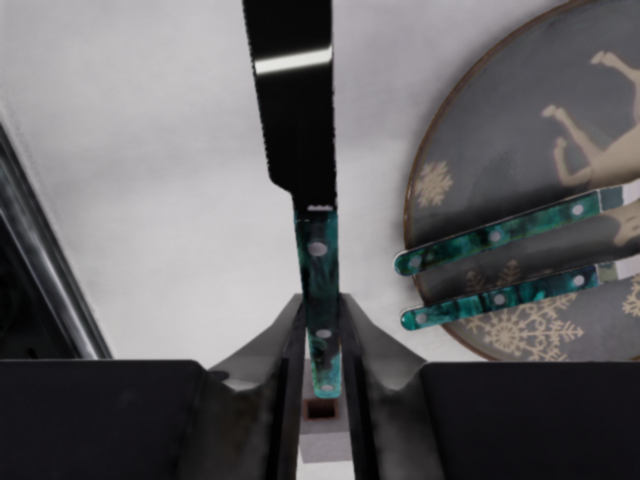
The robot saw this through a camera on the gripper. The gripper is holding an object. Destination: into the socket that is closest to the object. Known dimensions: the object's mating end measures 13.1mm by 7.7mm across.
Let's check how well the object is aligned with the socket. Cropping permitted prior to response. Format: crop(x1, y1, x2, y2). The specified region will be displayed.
crop(280, 320, 390, 430)
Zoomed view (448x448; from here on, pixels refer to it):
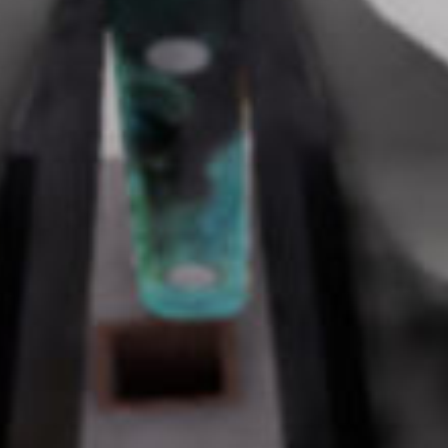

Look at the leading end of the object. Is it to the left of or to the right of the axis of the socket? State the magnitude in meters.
0.0045 m right

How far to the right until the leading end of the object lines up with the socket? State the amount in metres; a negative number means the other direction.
-0.0045

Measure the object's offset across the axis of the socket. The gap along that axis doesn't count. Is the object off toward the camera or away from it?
away

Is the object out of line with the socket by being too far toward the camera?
No

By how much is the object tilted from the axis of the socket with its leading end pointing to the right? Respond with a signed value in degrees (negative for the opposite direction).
0

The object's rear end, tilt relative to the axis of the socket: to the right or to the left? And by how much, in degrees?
0 degrees

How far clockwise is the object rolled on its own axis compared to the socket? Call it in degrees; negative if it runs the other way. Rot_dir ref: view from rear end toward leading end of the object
3

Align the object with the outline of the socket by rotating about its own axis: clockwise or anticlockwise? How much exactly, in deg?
3 degrees anticlockwise

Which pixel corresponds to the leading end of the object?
(196, 292)

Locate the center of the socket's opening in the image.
(165, 362)

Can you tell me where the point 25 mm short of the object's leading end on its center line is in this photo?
(189, 193)

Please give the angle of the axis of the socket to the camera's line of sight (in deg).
23

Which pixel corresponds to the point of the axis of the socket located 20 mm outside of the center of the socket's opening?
(158, 292)

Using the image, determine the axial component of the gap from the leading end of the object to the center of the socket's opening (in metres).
0.0154

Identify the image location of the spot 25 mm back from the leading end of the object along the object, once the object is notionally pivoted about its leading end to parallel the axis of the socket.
(188, 191)

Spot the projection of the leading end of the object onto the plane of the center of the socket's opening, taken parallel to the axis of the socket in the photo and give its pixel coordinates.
(199, 346)
